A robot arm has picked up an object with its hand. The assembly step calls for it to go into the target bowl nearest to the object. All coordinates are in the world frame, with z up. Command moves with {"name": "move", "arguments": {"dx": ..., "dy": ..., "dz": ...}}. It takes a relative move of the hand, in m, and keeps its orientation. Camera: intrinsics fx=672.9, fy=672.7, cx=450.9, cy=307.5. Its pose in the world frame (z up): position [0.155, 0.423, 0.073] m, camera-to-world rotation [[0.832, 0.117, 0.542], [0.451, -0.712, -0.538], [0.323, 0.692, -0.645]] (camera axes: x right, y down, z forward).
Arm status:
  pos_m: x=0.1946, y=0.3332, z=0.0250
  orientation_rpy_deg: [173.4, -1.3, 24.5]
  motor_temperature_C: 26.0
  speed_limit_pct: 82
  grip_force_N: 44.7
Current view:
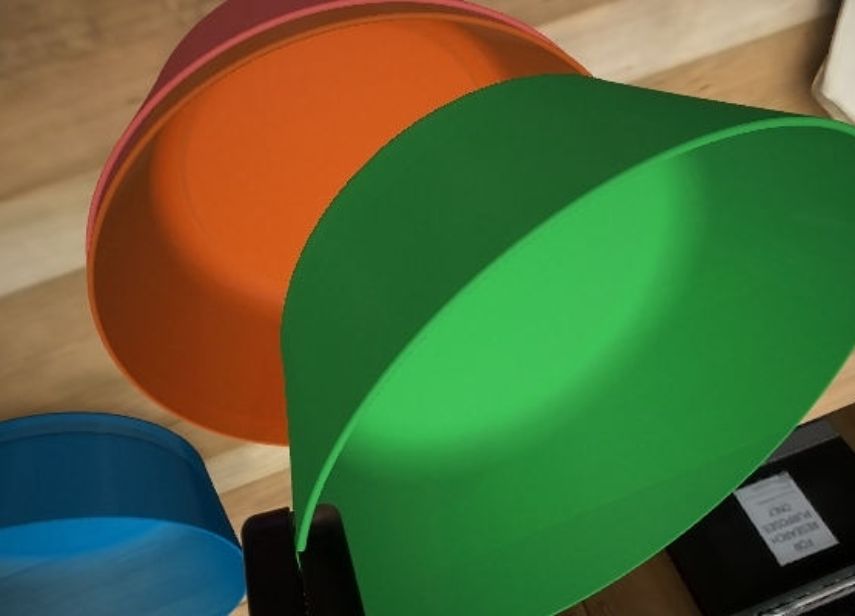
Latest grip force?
44.7 N
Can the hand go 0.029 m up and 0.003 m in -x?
{"name": "move", "arguments": {"dx": -0.0030, "dy": 0.0000, "dz": 0.0290}}
